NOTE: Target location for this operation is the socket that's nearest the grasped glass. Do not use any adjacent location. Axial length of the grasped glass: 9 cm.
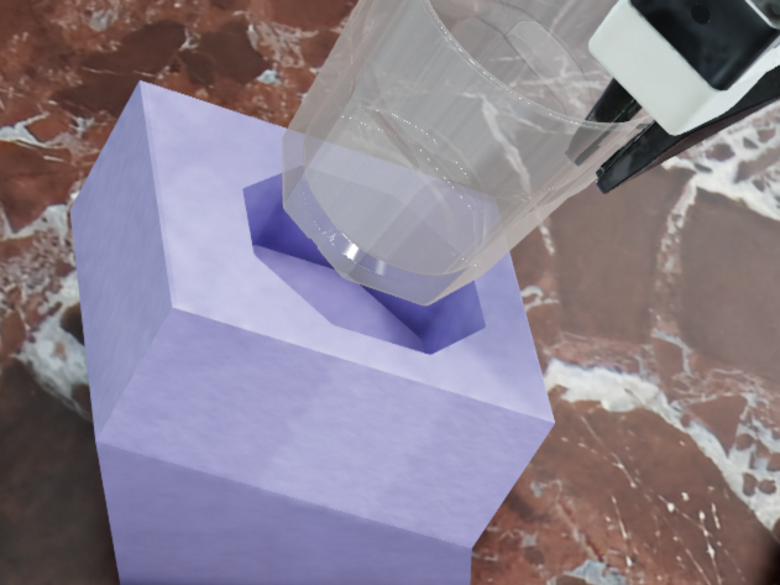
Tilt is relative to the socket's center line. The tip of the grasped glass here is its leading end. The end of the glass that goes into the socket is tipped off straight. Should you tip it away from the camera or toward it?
toward
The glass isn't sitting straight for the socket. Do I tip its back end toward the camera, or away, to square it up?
Away
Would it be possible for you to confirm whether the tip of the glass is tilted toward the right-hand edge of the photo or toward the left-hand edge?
It is tilted toward the left-hand edge.
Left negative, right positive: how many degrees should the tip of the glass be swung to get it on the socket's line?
5.8°
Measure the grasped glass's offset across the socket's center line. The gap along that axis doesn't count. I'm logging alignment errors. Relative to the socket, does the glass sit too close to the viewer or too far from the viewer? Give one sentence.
It sits too far from the viewer.
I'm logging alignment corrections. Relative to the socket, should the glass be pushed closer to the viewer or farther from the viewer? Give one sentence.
It should be pushed closer to the viewer.
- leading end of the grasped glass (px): (379, 210)
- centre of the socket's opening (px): (364, 258)
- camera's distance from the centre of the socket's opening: 93.9 cm
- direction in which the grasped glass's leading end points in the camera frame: [-0.47, 0.57, 0.67]
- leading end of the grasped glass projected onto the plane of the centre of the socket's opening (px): (367, 230)
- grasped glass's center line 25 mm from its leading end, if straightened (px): (421, 140)
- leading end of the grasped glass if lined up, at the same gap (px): (377, 237)
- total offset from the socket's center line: 13.8 mm
